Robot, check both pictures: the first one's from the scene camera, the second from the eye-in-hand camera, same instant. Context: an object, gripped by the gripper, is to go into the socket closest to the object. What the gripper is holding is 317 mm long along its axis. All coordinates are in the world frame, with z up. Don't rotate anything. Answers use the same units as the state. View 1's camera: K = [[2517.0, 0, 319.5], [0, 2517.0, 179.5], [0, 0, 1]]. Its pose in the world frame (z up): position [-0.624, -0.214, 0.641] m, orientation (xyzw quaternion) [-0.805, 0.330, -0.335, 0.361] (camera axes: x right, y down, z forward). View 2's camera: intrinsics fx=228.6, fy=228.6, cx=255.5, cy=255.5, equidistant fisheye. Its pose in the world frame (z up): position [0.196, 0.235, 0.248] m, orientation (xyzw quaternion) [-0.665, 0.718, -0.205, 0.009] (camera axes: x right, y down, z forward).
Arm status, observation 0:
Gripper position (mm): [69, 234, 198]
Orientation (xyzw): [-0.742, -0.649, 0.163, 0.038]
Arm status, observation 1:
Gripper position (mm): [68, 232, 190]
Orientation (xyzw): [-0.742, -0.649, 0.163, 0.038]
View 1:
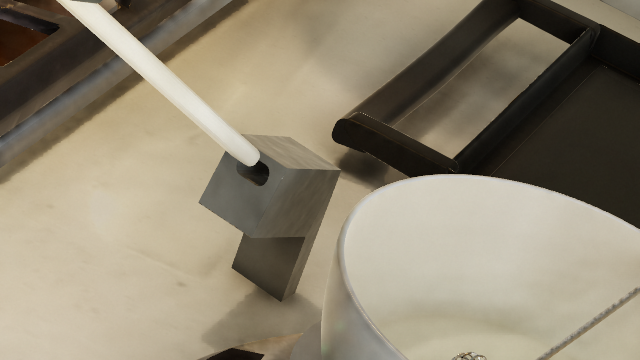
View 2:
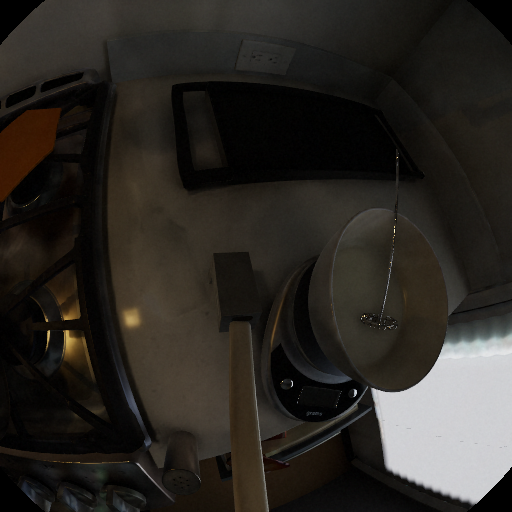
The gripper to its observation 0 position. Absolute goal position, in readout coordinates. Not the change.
[69, 234, 198]
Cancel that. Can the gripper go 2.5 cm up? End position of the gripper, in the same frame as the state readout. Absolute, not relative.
[68, 232, 215]
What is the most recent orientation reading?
[-0.742, -0.649, 0.163, 0.038]
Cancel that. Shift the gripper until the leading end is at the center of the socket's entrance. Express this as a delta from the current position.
[3, -3, -7]
